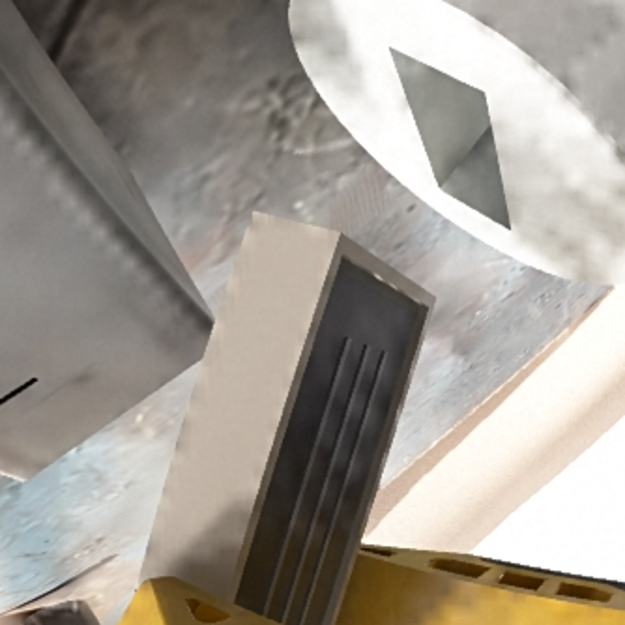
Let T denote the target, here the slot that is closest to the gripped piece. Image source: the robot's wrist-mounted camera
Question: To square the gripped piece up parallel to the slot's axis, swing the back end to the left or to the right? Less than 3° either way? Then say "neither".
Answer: Left

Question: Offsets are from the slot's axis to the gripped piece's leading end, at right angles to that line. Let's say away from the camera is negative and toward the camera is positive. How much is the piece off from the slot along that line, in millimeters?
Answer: -1.9 mm

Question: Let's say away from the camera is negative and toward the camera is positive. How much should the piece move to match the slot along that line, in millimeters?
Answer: +1.9 mm

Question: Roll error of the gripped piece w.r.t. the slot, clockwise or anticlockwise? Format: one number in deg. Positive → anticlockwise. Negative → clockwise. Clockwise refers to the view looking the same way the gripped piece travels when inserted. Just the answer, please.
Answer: 3

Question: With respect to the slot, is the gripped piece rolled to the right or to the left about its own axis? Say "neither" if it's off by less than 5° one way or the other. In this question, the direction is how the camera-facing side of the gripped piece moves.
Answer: neither

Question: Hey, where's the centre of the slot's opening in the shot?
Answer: (457, 150)

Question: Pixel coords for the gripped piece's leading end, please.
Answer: (356, 260)

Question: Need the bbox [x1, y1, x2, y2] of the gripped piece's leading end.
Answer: [253, 210, 436, 297]

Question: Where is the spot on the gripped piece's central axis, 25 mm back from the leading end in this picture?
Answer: (307, 414)

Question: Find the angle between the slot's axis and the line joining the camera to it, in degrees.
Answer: 69°

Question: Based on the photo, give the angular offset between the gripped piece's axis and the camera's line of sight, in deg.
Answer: 83°

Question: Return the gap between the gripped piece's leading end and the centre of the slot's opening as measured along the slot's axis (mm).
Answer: 23.8 mm

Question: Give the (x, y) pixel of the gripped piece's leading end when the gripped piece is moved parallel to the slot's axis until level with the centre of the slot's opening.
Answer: (447, 147)
